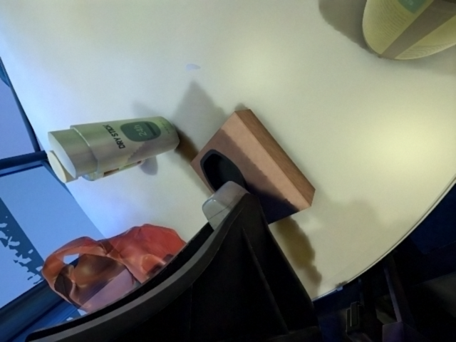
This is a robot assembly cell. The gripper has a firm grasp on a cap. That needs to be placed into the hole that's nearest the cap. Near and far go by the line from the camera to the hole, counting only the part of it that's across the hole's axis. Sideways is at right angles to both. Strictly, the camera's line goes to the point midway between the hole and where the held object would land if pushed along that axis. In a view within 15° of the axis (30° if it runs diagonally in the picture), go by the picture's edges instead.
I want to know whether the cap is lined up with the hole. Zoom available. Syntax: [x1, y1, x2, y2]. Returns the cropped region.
[180, 140, 360, 320]
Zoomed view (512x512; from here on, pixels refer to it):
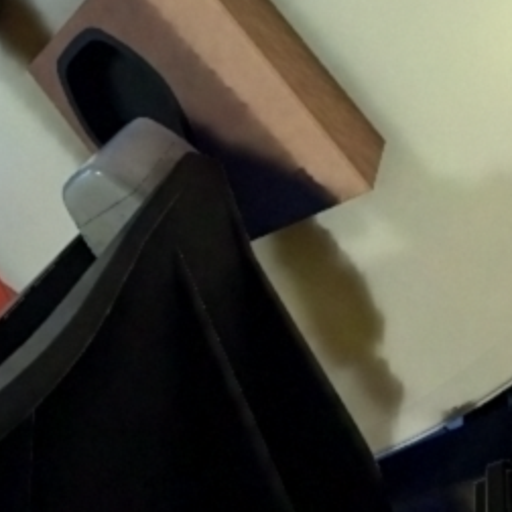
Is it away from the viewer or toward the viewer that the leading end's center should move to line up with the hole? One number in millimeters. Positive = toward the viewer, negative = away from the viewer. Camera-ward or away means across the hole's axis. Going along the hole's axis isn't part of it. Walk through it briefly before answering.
Leading end at (174, 185), hole at (124, 111)
Gap along the axis ≈ 11.7 mm
Pushed straight in, it lands at (191, 166)
Its miss has a component of 14.2 px toward the viewer
Scale that way ≈ 2.4 px/mm
Offset = 14.2 / 2.4 = 5.9 mm
So: -5.9
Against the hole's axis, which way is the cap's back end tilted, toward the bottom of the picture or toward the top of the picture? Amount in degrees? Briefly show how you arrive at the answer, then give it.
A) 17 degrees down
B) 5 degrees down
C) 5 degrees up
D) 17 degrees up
Leading end at (174, 185)
10 mm back along its center line: (159, 205)
If it were straight, that would be at (157, 203)
The difference has a component of 2.8 px toward the bottom of the picture
At about 3.68 px/mm, that's 2.8 / 3.68 = 0.8 mm
Its back end leans asin(0.8 / 10) = 5° that way, so its leading end points toward the top of the picture
So: B
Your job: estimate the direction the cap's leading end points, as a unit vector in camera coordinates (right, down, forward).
[0.46, -0.39, 0.79]
